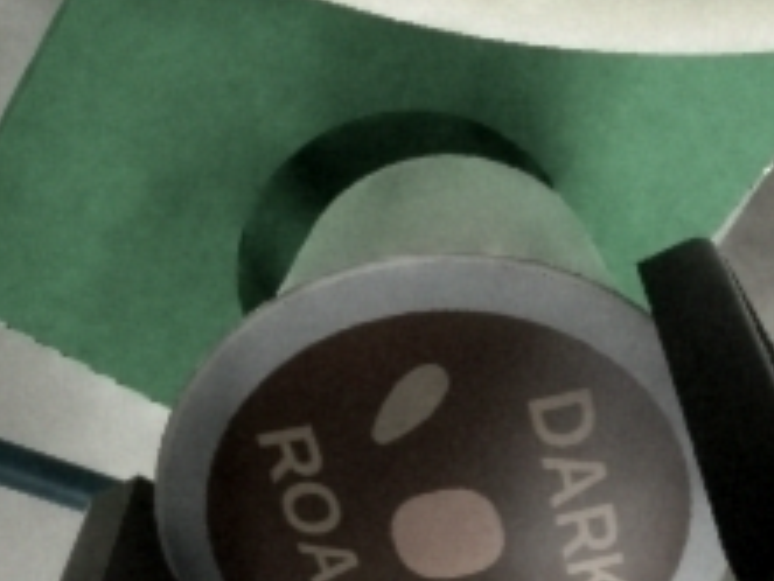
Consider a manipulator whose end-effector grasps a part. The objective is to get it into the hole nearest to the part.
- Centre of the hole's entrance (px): [407, 274]
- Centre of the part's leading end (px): [448, 301]
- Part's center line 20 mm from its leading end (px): [447, 386]
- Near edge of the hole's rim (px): [372, 113]
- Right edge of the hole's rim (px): [574, 241]
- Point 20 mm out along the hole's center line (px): [419, 349]
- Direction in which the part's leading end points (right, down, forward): [0.01, -0.51, 0.86]
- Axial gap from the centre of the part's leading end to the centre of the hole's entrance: 8.3 mm
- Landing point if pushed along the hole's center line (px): [441, 272]
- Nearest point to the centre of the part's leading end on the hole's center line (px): [411, 303]
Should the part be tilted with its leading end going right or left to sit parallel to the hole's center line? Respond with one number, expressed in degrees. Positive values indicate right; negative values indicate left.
-6
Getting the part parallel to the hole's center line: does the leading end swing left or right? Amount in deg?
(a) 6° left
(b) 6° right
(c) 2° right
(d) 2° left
a
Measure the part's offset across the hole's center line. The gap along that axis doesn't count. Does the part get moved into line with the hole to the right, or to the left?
left
